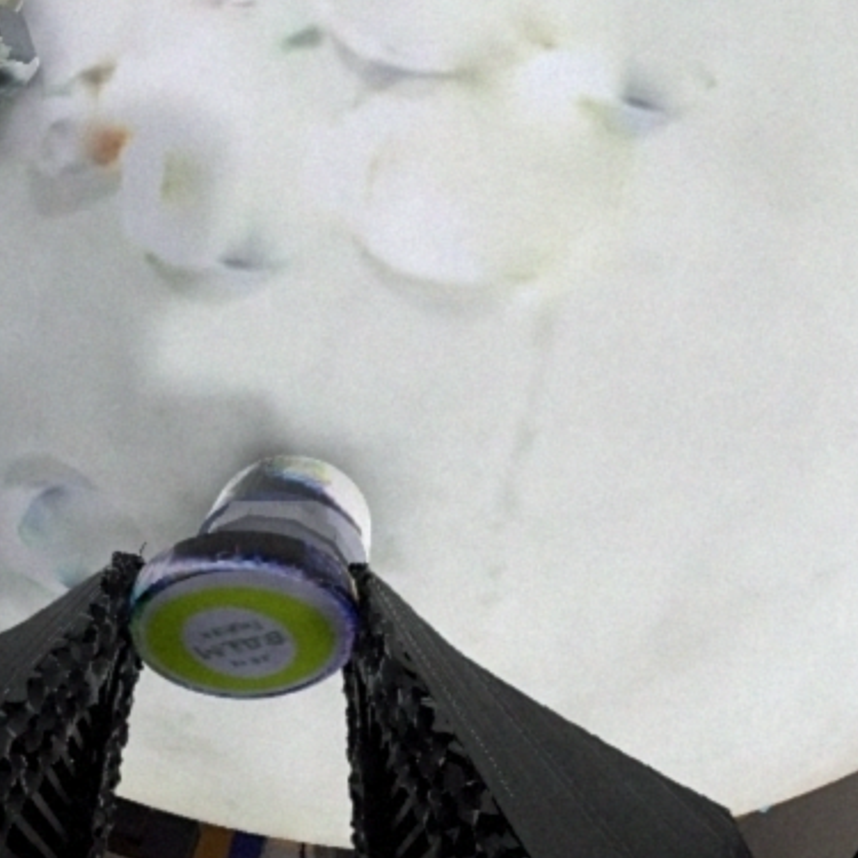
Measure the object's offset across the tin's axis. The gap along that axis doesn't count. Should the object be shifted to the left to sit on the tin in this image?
No
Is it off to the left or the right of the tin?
left
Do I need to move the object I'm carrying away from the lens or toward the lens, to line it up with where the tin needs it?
I need to move it away from the lens.
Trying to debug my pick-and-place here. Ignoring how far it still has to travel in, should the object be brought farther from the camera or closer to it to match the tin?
Farther
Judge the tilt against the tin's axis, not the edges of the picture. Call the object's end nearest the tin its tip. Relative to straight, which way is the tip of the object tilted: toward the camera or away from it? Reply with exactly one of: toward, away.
toward
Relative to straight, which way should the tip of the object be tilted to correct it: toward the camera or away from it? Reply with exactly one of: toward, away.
away
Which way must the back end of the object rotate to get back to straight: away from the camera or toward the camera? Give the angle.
Toward the camera, 4°
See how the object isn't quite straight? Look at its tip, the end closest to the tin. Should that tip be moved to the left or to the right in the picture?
Right
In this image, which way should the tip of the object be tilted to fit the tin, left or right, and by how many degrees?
Right, 12 degrees
